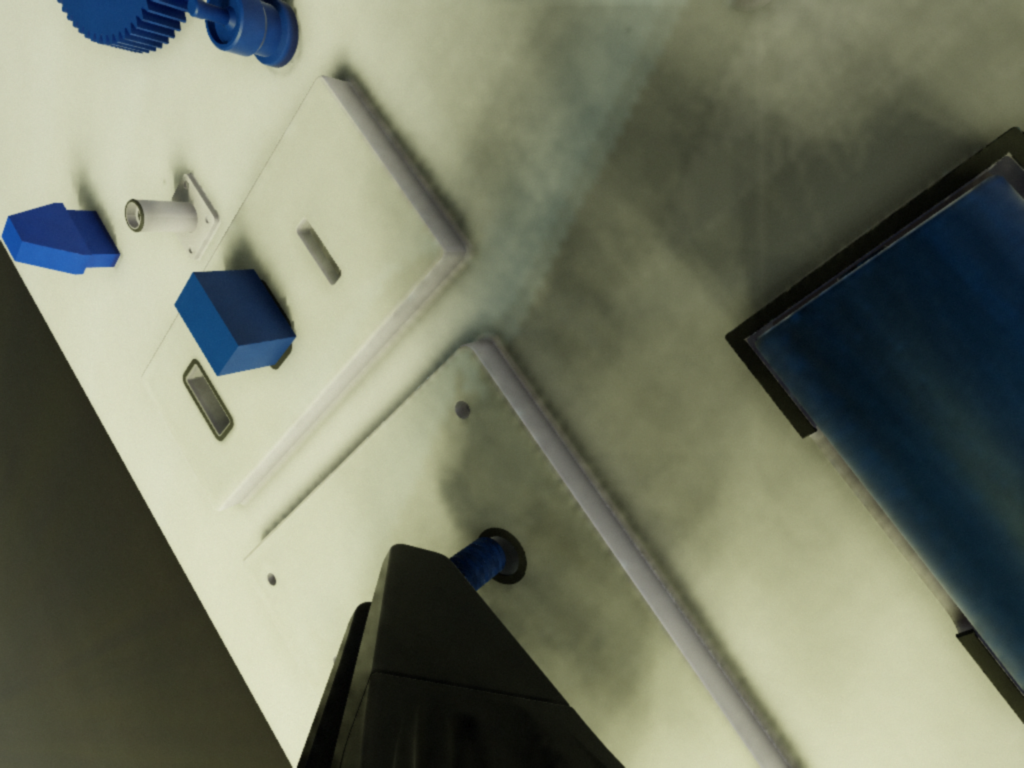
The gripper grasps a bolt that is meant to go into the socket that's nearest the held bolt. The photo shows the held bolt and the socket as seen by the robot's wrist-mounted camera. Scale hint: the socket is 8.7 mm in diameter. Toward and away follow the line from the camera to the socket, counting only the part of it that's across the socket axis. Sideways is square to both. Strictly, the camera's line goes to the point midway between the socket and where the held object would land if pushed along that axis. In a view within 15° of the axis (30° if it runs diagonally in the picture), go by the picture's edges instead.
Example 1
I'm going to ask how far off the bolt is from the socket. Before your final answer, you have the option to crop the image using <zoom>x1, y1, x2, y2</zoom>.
<zoom>430, 500, 530, 600</zoom>
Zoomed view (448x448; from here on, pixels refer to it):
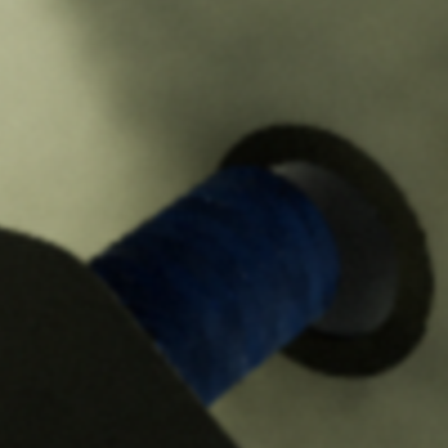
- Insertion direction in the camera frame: [0.52, -0.19, 0.83]
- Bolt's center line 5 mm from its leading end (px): [205, 290]
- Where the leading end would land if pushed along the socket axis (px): [291, 225]
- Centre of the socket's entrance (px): [317, 252]
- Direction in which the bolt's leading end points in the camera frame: [0.52, -0.18, 0.84]

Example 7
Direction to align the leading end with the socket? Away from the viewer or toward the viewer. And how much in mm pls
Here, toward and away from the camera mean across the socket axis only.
0.3 mm toward

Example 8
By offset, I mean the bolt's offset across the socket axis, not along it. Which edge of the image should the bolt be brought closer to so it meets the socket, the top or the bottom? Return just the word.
bottom

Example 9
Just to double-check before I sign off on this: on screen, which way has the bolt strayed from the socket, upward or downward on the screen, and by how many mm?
Upward, 1.7 mm
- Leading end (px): [266, 244]
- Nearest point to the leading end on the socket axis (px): [292, 271]
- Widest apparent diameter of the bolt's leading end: 178 px
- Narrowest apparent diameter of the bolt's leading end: 131 px
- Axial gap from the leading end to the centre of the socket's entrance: 2.2 mm
